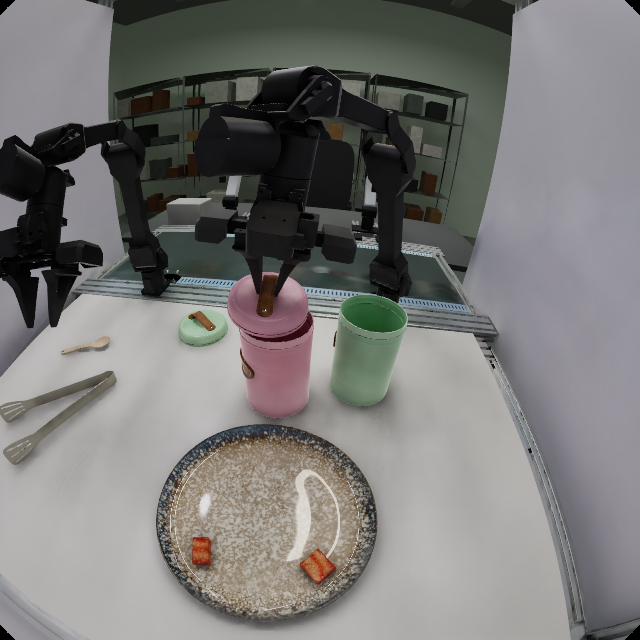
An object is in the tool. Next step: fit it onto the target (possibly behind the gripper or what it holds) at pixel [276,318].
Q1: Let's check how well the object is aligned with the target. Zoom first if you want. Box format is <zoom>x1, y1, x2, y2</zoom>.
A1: <zoom>160, 230, 320, 390</zoom>
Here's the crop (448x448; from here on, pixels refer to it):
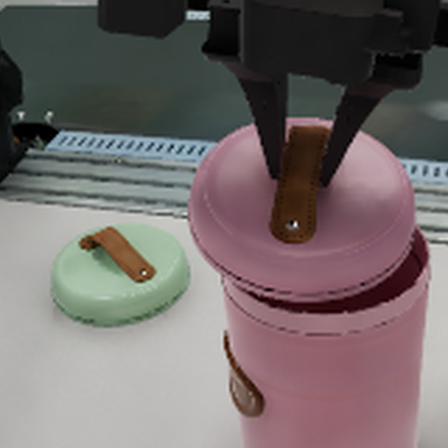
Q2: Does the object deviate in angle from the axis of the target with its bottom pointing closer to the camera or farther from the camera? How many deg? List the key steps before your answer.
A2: If it were straight, the object would be seen about 57° from end-on
It's seen about 46° from end-on
Its rear end leans 57 - 46 = 11° closer to the camera, so its bottom points farther from the camera
So: 11° farther
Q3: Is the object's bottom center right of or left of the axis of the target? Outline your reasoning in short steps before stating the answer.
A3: Bottom at (301, 214), target at (325, 248)
Gap along the axis ≈ 14.7 mm
Pushed straight on, it lands at (302, 238)
Its miss has a component of 22.8 px left
Scale that way ≈ 2.01 px/mm
Offset = 22.8 / 2.01 = 11.3 mm
So: Left
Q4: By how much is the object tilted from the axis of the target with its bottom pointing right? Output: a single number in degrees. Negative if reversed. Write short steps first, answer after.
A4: Bottom at (301, 214)
30 mm back along its center line: (306, 168)
If it were straight, that would be at (300, 160)
The difference has a component of 5.2 px right
At about 2.12 px/mm, that's 5.2 / 2.12 = 2.5 mm
Its rear end leans asin(2.5 / 30) = 5° that way, so its bottom points left
So: -5
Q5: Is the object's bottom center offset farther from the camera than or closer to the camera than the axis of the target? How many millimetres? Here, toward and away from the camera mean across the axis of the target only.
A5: Hard to tell from this view: probably between 0.0 mm and 10.0 mm farther. A closer look or another angle would help.
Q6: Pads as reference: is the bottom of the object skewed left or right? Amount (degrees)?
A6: 0°
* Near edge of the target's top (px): (328, 316)
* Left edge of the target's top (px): (220, 250)
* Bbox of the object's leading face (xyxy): [188, 141, 414, 302]
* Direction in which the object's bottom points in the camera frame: [-0.18, 0.68, 0.71]
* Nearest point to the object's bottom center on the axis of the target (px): (325, 223)
